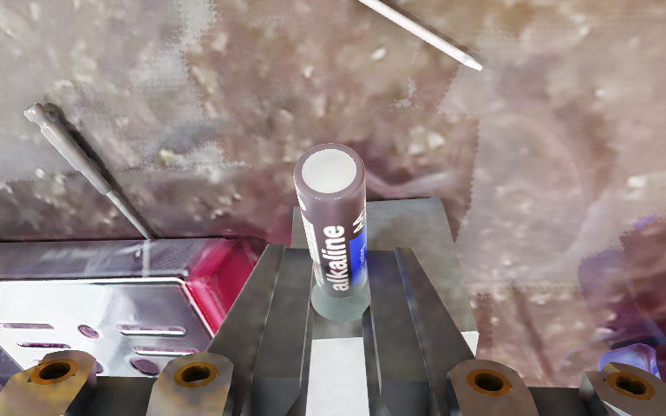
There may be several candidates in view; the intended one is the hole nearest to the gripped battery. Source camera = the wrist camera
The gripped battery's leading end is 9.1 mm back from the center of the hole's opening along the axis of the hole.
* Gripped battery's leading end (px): (341, 277)
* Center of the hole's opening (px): (344, 294)
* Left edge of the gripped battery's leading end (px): (317, 279)
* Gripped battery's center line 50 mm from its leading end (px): (328, 170)
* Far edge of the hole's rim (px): (342, 270)
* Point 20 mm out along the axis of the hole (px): (340, 244)
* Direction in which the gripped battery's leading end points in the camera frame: [0.06, 0.53, 0.84]
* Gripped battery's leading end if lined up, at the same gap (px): (342, 273)
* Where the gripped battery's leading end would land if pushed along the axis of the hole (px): (343, 299)

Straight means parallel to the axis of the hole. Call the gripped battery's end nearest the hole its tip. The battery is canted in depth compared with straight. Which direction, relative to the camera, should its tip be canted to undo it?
Toward the camera

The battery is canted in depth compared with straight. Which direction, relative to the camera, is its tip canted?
Away from the camera

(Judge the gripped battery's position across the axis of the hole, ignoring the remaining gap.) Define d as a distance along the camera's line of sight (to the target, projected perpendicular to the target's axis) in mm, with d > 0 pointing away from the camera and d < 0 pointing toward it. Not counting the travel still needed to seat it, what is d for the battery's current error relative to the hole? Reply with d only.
-1.6

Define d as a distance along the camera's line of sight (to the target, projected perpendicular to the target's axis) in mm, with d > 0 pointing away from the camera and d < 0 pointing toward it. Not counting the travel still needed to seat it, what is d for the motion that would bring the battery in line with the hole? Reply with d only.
1.6
